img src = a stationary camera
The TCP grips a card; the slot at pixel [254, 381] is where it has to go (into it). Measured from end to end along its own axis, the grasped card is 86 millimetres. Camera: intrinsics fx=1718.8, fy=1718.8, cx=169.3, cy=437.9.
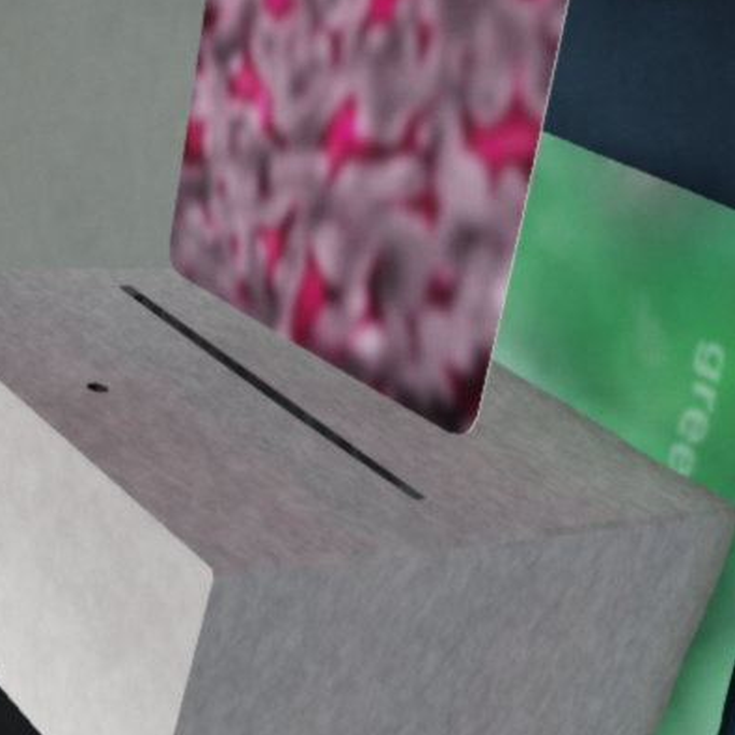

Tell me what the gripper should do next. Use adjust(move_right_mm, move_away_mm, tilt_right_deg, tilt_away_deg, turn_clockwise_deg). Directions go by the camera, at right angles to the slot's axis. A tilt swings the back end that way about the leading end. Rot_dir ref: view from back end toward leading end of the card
adjust(-4.4, 20.0, 5, 1, 0)
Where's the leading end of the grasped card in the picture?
(301, 346)
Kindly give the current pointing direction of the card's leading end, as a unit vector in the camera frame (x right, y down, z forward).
[-0.12, 0.91, 0.39]
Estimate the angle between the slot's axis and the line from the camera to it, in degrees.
70°
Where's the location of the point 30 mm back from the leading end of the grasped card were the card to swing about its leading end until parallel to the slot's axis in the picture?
(369, 85)
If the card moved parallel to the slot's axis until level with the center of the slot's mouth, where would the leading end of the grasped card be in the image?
(275, 447)
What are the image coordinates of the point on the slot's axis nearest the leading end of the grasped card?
(278, 286)
